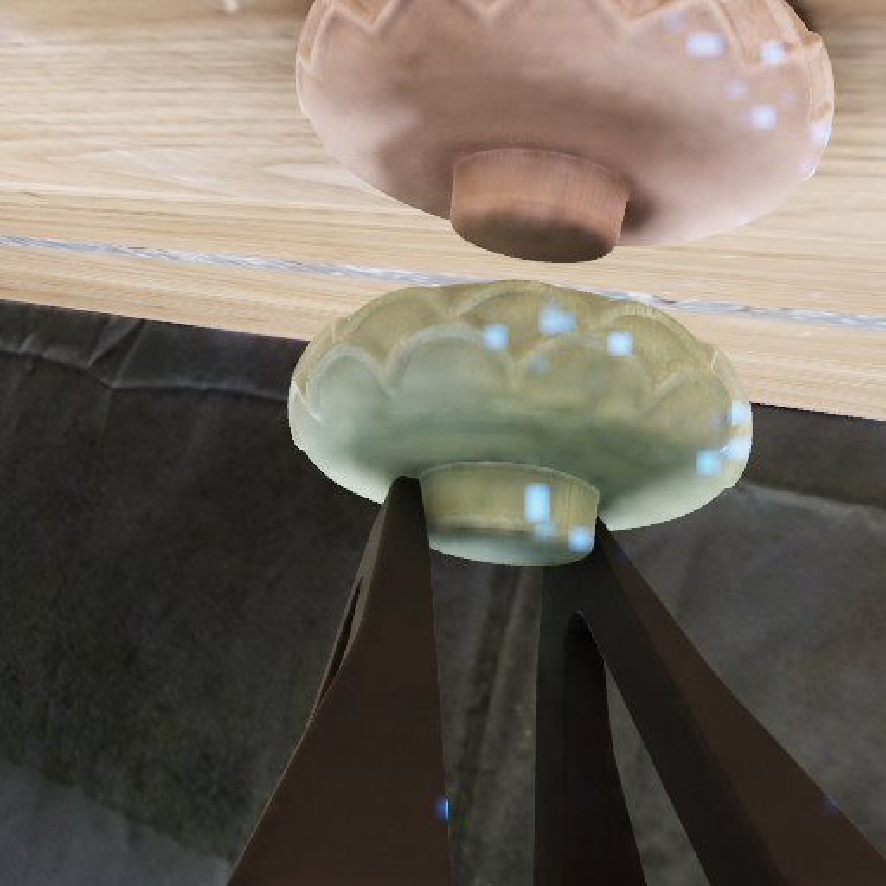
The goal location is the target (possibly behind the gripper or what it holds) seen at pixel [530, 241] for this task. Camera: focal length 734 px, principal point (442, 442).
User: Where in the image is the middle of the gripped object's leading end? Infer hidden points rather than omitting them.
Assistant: (516, 383)

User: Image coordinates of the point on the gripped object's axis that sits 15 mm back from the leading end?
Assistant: (508, 474)

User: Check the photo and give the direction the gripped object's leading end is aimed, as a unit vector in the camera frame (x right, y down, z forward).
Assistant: [0.11, -0.93, 0.34]

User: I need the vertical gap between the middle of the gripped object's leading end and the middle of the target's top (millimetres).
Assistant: 21.5

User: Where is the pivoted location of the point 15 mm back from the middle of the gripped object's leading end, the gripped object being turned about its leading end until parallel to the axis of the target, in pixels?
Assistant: (499, 477)

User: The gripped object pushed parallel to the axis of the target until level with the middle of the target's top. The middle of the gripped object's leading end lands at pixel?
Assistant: (540, 247)

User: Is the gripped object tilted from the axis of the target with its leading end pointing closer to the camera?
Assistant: No

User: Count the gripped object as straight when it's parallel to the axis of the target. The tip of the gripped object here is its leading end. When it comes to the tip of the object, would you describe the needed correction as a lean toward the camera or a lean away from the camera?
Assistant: Toward

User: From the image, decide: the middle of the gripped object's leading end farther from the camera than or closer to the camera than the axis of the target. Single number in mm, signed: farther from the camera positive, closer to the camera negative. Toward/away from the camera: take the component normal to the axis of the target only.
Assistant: 2.3

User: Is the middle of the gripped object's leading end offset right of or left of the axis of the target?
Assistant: Right

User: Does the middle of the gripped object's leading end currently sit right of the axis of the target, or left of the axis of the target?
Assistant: Right

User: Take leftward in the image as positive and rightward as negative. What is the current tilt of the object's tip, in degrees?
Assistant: 4°

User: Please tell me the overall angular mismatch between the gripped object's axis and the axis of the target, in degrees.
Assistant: 20
